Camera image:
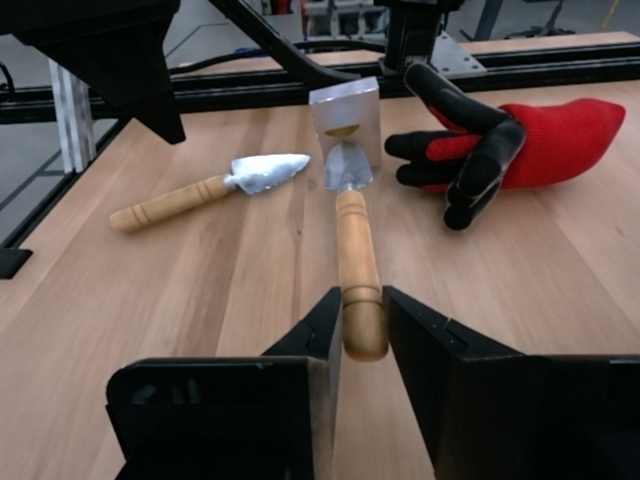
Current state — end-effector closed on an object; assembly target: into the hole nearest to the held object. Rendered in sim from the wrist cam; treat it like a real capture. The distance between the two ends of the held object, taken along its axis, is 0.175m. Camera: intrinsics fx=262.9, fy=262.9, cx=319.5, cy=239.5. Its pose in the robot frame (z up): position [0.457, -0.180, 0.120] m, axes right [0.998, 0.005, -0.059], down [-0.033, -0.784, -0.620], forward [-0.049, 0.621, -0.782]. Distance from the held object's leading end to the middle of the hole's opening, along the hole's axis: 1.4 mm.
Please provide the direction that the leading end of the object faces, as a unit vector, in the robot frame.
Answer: [0.00, 1.00, -0.10]
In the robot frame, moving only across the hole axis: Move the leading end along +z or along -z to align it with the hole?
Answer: +z
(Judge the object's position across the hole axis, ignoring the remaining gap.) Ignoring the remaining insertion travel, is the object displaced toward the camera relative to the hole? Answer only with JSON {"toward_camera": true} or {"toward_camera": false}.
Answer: {"toward_camera": false}
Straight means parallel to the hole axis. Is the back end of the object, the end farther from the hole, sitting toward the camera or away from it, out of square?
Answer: Toward the camera
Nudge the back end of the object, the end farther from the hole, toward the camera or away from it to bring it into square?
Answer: Away from it
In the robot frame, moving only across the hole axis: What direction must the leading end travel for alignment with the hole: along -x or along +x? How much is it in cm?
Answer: -x, 0.08 cm
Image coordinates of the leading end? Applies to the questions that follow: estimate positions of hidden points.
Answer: (343, 140)
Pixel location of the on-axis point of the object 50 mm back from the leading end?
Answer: (346, 173)
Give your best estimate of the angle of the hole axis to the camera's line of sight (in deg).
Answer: 30°
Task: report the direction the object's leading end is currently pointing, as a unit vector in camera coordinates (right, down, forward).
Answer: [0.01, -0.72, 0.69]
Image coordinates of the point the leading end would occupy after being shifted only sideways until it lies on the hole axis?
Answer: (342, 133)
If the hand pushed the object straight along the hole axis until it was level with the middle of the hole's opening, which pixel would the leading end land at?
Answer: (343, 139)
